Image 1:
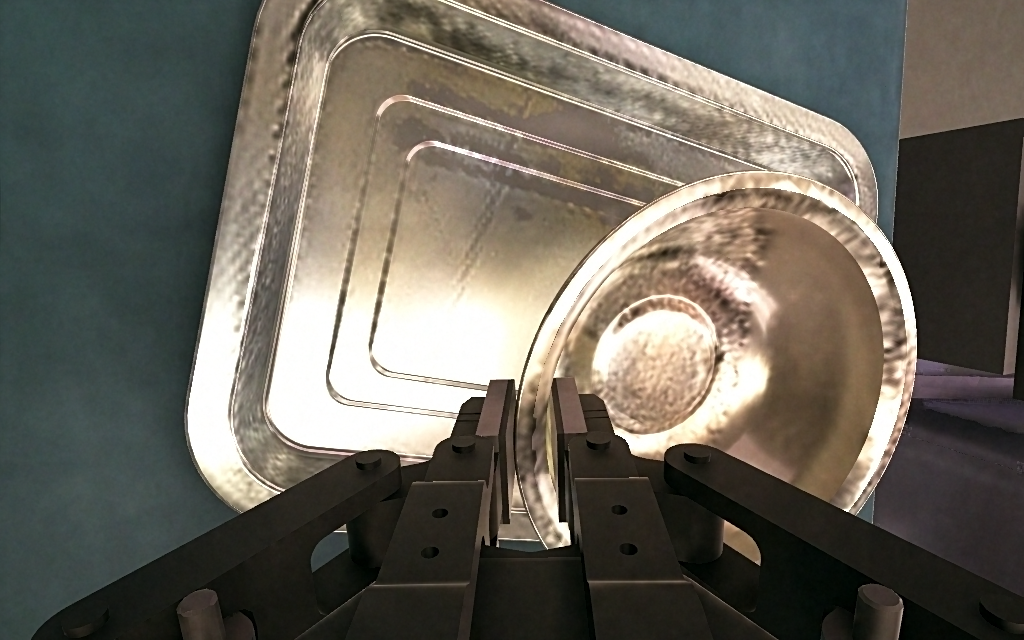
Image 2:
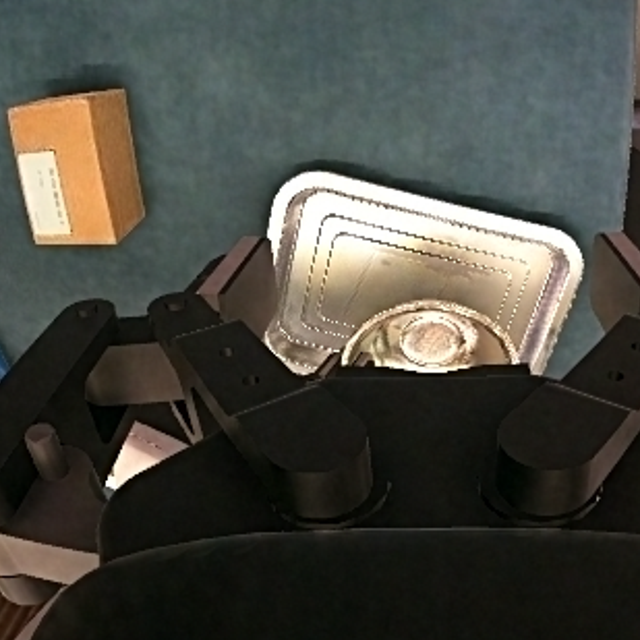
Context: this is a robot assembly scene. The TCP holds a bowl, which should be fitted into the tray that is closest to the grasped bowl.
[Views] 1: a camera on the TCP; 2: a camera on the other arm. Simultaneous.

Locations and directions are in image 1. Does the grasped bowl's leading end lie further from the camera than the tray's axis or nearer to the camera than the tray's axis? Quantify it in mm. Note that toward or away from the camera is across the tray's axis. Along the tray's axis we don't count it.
21 mm further

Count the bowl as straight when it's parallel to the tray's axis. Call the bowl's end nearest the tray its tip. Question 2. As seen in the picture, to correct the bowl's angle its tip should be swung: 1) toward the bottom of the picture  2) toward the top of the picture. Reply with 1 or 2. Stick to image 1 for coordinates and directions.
1

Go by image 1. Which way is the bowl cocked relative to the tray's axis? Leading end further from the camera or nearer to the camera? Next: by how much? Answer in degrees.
1 deg further
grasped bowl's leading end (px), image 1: (656, 365)
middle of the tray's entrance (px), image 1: (599, 300)
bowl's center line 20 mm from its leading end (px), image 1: (689, 384)
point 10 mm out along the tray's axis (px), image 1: (612, 303)
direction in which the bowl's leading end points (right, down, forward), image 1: [-0.29, -0.22, 0.93]
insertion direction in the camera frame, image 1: [-0.33, -0.13, 0.93]
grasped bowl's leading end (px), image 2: (431, 341)
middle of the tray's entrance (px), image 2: (412, 307)
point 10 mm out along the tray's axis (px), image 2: (412, 314)
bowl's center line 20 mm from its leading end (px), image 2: (431, 356)
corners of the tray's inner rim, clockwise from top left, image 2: (293, 179), (578, 249), (514, 408), (261, 352)
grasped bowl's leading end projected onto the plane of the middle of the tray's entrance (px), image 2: (431, 331)
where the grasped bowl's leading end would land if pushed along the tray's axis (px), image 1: (634, 357)
